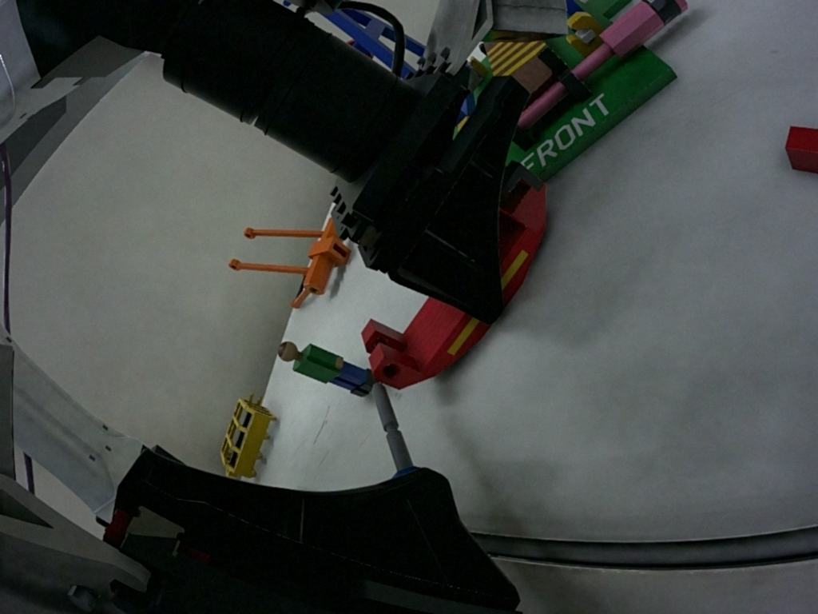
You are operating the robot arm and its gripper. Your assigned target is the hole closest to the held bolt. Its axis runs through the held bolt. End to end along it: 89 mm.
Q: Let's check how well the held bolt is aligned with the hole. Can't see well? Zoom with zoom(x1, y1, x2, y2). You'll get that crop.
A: zoom(310, 310, 440, 440)
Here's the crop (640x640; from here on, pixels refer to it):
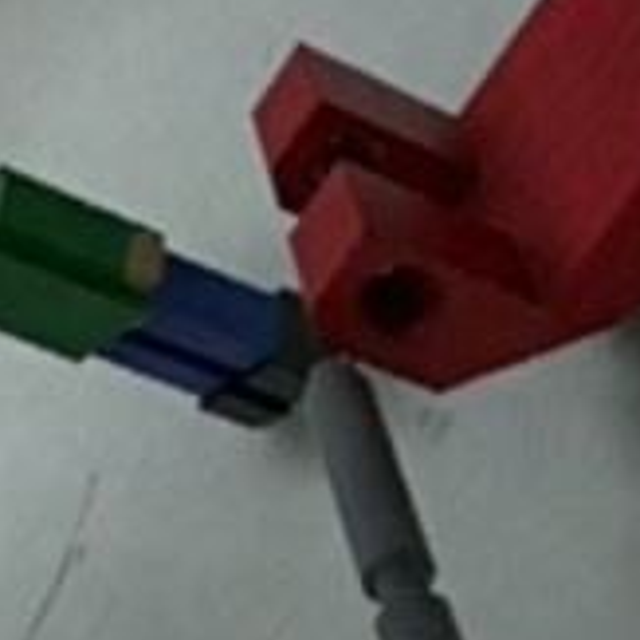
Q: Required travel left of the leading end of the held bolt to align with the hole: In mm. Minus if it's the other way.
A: -10.0
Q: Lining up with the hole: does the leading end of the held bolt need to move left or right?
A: Right
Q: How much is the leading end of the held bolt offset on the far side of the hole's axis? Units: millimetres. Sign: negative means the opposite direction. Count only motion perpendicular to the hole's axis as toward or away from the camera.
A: +5.7
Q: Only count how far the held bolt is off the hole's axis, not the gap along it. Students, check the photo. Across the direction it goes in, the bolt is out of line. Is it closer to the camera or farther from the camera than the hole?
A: Farther
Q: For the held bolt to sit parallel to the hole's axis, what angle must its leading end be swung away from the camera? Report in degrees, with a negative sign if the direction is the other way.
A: 0
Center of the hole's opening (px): (348, 169)
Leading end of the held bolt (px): (331, 374)
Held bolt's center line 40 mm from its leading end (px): (412, 616)
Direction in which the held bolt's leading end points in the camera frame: [-0.26, -0.45, 0.86]
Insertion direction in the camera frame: [-0.26, -0.45, 0.85]
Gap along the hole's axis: 29.4 mm
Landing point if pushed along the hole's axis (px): (285, 231)
